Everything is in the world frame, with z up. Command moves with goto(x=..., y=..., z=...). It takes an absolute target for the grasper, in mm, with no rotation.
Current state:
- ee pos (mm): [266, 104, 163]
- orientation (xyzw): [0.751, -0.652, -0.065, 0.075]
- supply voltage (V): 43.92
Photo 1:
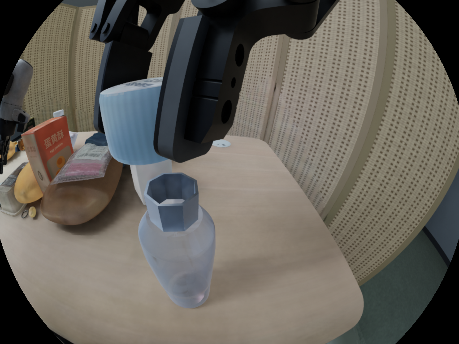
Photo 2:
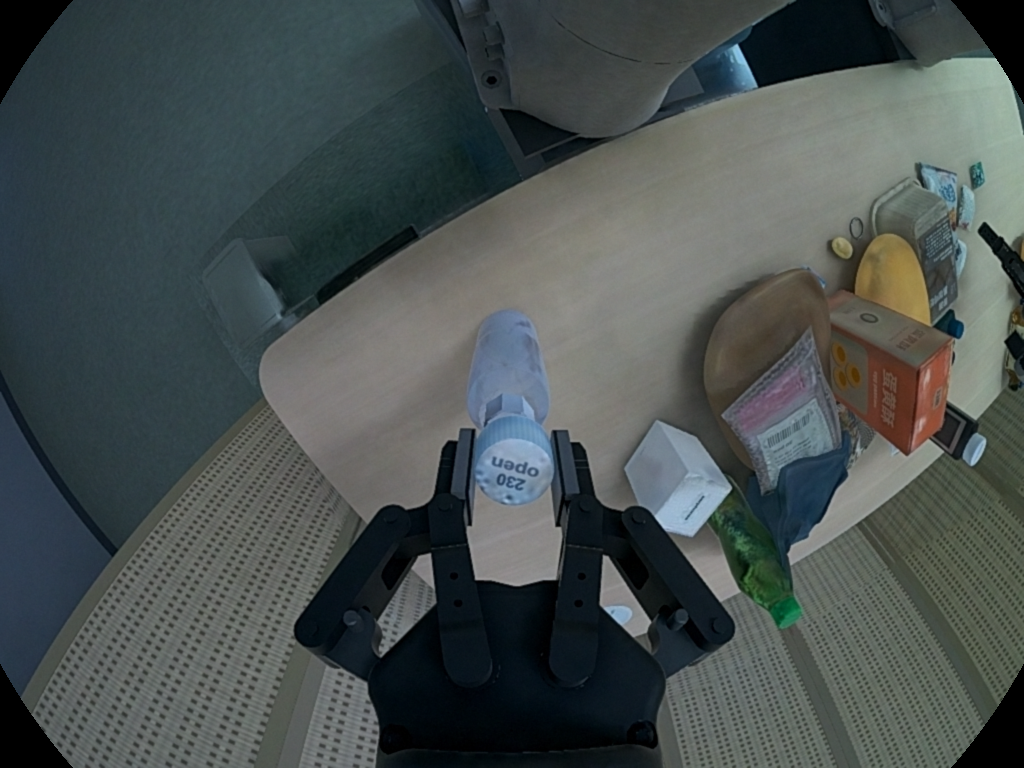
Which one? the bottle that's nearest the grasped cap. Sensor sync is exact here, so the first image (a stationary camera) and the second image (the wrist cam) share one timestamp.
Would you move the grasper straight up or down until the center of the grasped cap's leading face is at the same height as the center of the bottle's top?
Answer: goto(x=266, y=104, z=136)
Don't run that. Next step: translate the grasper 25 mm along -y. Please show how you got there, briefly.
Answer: Now at [266, 104, 163]
Move by [0, -25, 0]
x: 266 + 0 = 266
y: 104 - 25 = 79
z: 163 + 0 = 163
=> goto(x=266, y=79, z=163)
